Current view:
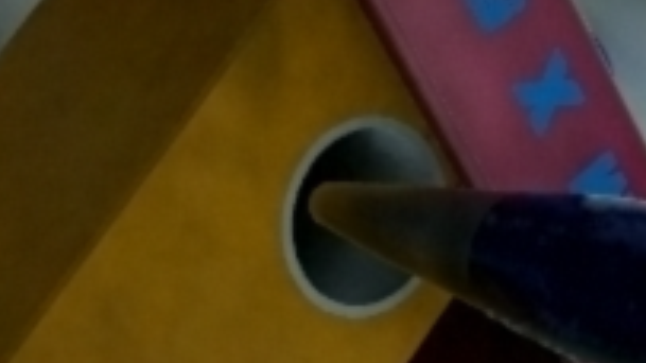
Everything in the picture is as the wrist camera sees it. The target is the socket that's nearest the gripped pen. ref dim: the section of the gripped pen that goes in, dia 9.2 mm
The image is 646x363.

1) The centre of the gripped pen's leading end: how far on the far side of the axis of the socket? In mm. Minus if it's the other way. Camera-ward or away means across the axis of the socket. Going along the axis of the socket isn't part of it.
-9
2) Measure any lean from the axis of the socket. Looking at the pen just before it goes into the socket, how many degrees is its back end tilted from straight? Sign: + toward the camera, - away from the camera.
-7.8°
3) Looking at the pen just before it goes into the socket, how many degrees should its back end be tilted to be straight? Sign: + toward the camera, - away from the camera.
+7.8°
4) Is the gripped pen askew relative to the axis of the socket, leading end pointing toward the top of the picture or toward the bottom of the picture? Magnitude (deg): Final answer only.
0.4° up
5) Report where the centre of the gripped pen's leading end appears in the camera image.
[319, 201]
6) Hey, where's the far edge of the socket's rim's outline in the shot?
[433, 235]
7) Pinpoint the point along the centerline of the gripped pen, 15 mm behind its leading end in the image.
[472, 243]
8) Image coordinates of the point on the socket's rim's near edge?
[295, 198]
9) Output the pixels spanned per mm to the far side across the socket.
10.5
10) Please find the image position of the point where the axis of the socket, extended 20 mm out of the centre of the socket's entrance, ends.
[539, 264]
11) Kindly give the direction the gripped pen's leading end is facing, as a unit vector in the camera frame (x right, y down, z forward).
[-0.73, -0.21, 0.65]
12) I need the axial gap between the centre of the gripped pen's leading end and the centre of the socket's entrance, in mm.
6
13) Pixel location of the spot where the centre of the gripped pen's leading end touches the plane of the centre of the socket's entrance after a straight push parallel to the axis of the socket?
[272, 188]
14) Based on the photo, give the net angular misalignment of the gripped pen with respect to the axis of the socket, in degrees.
7.8
